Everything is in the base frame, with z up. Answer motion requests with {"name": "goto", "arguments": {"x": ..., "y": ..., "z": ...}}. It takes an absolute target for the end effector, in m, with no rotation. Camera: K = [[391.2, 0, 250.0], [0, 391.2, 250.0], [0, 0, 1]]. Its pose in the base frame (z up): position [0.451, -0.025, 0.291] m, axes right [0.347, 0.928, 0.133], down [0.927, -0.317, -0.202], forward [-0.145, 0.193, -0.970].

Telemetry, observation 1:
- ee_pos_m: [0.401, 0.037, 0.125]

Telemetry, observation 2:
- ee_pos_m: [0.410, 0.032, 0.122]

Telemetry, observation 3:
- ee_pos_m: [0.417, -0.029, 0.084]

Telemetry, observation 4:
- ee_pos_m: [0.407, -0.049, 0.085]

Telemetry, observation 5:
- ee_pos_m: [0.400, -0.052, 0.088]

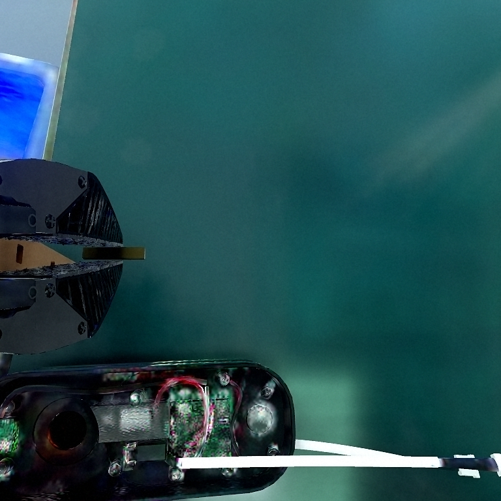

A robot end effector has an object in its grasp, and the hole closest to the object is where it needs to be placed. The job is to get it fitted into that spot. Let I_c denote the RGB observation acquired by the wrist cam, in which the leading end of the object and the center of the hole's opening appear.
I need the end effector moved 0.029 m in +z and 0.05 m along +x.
{"name": "goto", "arguments": {"x": 0.450, "y": -0.052, "z": 0.117}}
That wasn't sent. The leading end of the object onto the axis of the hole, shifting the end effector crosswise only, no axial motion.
{"name": "goto", "arguments": {"x": 0.401, "y": -0.052, "z": 0.091}}
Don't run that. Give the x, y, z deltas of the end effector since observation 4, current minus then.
[-0.007, -0.003, 0.003]
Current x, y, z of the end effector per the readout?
[0.400, -0.052, 0.088]
